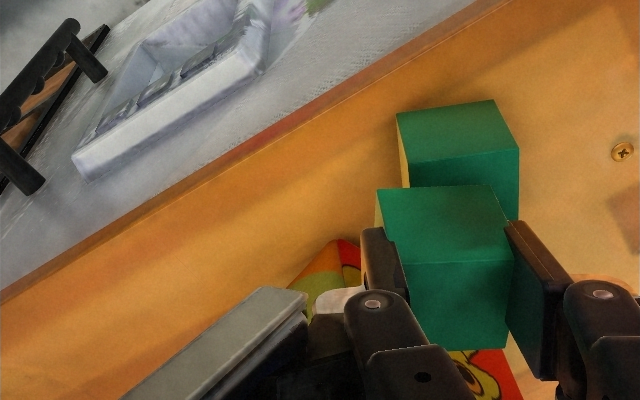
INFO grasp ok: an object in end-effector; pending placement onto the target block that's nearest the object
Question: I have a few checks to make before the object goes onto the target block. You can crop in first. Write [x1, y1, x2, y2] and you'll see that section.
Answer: [250, 70, 580, 400]
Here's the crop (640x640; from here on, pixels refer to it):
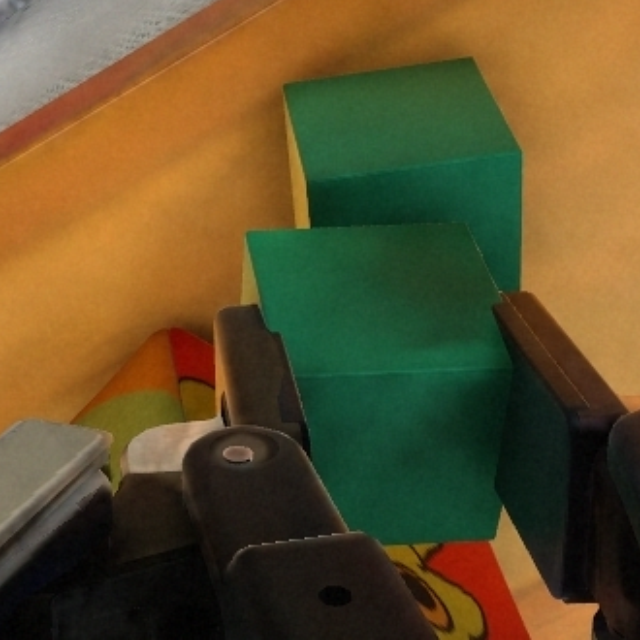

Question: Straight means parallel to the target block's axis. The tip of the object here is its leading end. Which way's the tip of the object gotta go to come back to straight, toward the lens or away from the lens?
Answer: Away

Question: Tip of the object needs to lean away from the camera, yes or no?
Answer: Yes

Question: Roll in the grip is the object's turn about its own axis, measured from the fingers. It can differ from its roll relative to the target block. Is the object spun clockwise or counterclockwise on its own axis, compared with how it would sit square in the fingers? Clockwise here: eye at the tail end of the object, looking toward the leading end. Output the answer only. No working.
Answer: clockwise

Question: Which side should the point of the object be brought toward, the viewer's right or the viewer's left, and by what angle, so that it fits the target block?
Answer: The viewer's right, 2°

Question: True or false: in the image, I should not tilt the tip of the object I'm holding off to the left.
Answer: True

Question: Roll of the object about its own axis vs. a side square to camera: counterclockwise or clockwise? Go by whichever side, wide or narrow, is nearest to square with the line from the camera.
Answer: clockwise

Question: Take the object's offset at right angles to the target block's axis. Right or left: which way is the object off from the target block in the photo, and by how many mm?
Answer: Left, 11.6 mm

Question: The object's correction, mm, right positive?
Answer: 11.6 mm

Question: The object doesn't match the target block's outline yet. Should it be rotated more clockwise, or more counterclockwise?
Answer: It should be rotated more counterclockwise.

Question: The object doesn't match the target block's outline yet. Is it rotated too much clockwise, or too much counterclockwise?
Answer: It's rotated too much clockwise.

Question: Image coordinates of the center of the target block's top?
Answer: (417, 254)

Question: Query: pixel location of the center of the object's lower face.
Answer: (346, 312)

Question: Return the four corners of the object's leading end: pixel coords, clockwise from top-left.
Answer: (244, 228), (467, 220), (437, 388), (235, 397)

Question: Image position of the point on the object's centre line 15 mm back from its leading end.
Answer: (368, 385)

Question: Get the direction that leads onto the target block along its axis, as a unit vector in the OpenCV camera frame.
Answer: [-0.02, -0.56, 0.83]

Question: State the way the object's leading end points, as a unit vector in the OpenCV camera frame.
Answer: [-0.07, -0.58, 0.81]

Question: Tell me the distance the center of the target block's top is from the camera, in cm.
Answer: 19.2 cm

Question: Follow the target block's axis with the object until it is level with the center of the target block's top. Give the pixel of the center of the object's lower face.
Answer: (337, 277)

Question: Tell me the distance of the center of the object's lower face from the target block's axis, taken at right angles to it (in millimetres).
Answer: 11.6
